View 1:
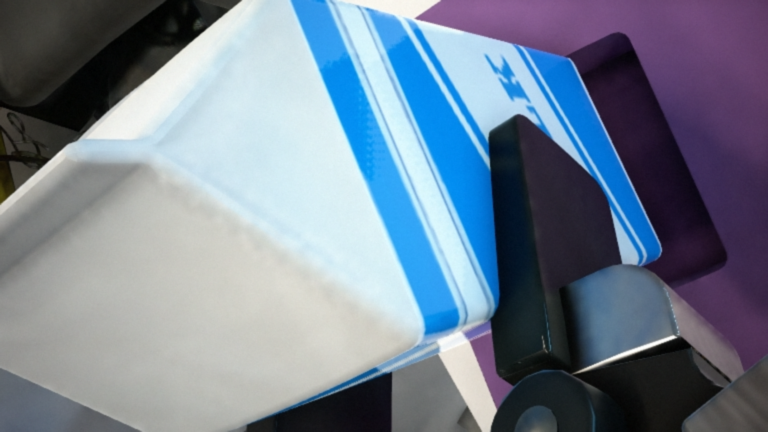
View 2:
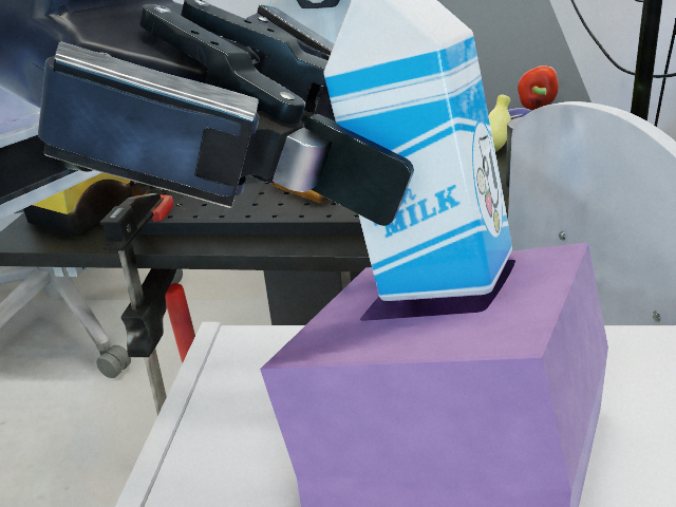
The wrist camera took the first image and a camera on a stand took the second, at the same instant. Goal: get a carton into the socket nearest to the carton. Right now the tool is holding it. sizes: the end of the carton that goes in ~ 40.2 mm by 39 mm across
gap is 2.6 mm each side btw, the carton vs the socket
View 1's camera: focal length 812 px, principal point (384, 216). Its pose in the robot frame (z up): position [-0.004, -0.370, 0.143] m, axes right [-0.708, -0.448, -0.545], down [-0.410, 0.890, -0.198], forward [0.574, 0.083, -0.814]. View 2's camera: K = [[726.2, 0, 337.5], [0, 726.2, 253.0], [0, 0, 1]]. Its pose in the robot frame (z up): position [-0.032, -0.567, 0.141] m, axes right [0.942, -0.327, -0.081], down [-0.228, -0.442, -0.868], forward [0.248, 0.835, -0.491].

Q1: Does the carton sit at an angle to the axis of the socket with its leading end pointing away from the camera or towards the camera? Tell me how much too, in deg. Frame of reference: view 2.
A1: Away, 1.4 deg
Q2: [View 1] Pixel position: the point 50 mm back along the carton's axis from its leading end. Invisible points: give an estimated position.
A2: (370, 215)
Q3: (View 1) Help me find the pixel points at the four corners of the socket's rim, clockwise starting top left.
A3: (424, 134), (622, 23), (734, 269), (511, 346)
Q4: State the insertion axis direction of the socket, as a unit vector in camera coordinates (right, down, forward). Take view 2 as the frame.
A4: [0.27, 0.93, 0.26]
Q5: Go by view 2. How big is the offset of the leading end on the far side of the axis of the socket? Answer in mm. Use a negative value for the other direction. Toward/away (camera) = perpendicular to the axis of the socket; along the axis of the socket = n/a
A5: +4.6
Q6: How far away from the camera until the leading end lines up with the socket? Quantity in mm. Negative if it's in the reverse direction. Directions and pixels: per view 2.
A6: -4.6
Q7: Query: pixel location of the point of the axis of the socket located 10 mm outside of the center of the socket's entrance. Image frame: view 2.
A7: (433, 261)
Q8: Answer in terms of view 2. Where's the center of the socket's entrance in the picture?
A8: (440, 288)
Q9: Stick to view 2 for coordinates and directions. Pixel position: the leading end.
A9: (448, 276)
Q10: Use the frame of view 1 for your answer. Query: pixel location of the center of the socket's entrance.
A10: (563, 194)
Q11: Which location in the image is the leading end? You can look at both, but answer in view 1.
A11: (528, 198)
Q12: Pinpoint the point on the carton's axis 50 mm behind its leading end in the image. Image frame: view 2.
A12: (418, 136)
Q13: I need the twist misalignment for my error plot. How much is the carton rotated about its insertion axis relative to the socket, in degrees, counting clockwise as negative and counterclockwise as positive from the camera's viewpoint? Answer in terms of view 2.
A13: 2.4°
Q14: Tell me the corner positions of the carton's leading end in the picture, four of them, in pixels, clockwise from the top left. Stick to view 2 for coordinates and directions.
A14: (413, 261), (513, 251), (491, 295), (379, 303)
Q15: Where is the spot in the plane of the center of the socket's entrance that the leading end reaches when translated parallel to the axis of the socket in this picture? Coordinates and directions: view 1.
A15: (533, 197)
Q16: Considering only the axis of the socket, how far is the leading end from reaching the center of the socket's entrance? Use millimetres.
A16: 1.9 mm
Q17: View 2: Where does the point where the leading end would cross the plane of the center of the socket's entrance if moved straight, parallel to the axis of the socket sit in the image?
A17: (449, 281)
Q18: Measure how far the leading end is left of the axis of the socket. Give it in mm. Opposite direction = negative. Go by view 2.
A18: -3.9
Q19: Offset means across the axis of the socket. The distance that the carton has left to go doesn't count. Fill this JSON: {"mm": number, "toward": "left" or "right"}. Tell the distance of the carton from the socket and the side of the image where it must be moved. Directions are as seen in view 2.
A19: {"mm": 3.9, "toward": "left"}
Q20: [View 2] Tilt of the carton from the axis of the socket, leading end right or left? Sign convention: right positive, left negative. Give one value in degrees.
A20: -1.8
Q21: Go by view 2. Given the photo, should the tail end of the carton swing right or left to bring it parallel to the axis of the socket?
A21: Left
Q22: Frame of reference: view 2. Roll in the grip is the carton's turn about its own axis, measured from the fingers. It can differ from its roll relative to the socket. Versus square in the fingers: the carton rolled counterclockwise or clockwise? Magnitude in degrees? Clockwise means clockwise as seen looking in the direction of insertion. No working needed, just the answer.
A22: Clockwise, 0.7 deg
